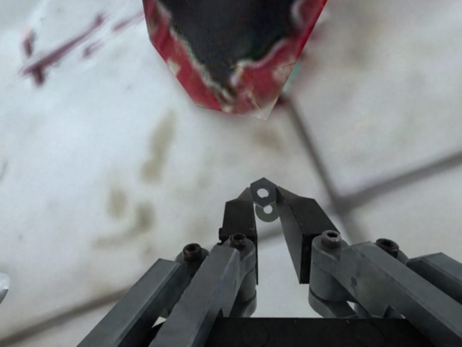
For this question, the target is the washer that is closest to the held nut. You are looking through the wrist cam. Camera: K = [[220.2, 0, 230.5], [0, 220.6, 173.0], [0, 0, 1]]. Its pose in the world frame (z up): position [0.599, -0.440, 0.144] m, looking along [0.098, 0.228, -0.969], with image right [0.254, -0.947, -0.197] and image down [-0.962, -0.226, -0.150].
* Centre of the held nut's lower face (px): [262, 194]
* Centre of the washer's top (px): [267, 209]
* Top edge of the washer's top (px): [267, 196]
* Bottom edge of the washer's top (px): [268, 222]
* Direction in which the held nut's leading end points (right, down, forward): [0.06, 0.30, 0.95]
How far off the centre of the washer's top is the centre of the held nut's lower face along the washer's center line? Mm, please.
Unclear when looking along the axis: about 0 to 16 mm. A look from the side would settle it.
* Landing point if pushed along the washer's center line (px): [263, 195]
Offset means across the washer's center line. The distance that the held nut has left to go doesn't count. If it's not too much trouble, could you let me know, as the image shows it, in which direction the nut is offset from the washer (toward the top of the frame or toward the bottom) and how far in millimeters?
Toward the top of the frame, 8.7 mm
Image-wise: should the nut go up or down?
Down
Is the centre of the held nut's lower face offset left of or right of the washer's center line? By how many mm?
Left, 2.7 mm
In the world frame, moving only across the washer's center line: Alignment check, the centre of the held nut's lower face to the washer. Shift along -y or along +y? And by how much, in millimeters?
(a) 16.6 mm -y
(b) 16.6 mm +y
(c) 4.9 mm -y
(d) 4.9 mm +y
c
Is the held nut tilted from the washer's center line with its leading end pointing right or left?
Left
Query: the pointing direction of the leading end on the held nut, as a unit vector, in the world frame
[-0.18, 0.09, -0.98]
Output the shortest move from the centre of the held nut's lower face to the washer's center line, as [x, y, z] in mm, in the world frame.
[-7.7, -4.9, 0.0]
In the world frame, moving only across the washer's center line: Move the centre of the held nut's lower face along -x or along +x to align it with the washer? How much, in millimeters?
-x, 7.7 mm
